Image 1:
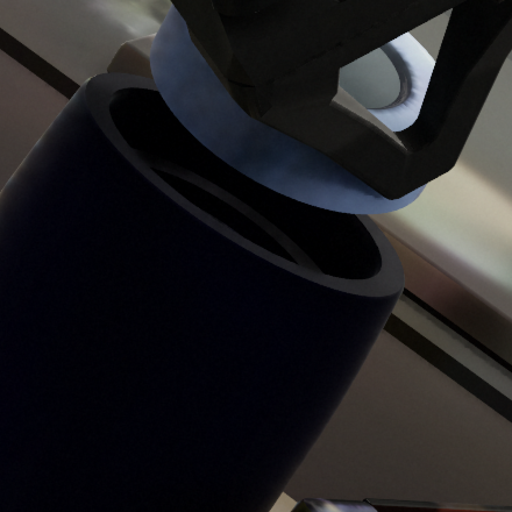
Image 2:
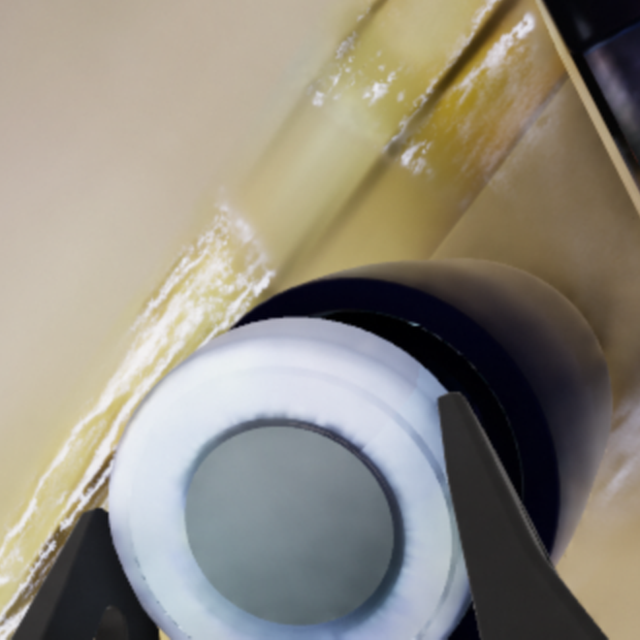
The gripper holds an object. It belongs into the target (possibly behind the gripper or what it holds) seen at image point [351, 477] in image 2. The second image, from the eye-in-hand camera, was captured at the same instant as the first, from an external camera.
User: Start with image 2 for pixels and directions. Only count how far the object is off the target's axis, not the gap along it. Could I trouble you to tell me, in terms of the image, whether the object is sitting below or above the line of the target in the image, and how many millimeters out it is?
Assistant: Above, 1 mm
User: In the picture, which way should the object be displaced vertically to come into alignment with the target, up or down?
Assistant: Down
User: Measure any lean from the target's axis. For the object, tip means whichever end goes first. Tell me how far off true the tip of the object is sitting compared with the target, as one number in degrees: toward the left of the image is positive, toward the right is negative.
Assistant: 10.8°
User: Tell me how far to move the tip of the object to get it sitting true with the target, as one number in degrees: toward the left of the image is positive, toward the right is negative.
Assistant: -10.8°
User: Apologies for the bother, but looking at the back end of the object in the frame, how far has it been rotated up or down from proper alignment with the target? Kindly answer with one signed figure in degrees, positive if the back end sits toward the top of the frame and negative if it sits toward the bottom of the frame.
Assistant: -9.2°
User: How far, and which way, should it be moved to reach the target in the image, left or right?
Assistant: 3 mm right
